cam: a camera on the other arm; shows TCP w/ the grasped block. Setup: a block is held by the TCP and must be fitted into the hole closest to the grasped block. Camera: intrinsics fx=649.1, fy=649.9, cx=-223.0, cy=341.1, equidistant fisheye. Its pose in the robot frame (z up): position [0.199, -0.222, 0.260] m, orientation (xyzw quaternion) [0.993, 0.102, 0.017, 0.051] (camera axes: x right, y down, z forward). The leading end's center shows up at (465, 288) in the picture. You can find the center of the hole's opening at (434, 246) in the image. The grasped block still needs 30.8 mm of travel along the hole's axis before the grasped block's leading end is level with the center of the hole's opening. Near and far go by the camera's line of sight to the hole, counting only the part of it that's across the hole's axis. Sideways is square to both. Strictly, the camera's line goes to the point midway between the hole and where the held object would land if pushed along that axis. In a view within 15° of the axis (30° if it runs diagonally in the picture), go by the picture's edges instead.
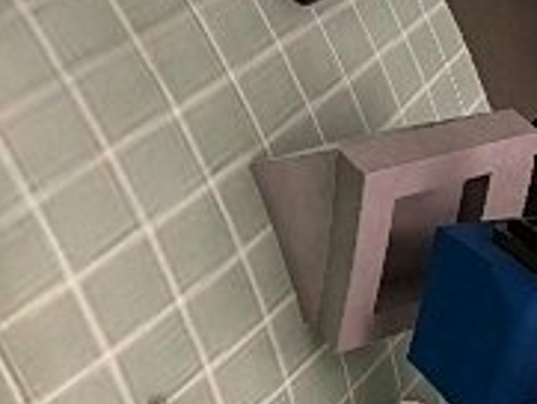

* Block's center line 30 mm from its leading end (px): (506, 322)
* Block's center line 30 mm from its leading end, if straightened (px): (500, 335)
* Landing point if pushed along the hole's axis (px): (430, 246)
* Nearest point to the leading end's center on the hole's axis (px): (468, 288)

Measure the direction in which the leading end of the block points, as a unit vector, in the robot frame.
[0.06, 0.44, -0.89]

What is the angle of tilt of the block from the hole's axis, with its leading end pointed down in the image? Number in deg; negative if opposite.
11

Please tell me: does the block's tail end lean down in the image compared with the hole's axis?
No

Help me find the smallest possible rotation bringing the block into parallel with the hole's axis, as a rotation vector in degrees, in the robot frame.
[12, 3, 2]

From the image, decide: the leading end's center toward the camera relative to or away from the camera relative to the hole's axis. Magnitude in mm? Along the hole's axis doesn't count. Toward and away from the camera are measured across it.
Unclear from this view: probably between 12 mm toward and 0 mm. I'd look again from closer, or from another side.

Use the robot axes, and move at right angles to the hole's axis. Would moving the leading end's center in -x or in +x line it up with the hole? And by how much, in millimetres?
Hard to tell from this view: somewhere between 0 mm and 12 mm +x. I'd look again from closer, or from another side.

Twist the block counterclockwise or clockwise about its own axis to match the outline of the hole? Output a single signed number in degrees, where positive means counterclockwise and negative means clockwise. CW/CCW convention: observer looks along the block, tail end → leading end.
10

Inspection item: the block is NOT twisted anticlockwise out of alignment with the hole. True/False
True
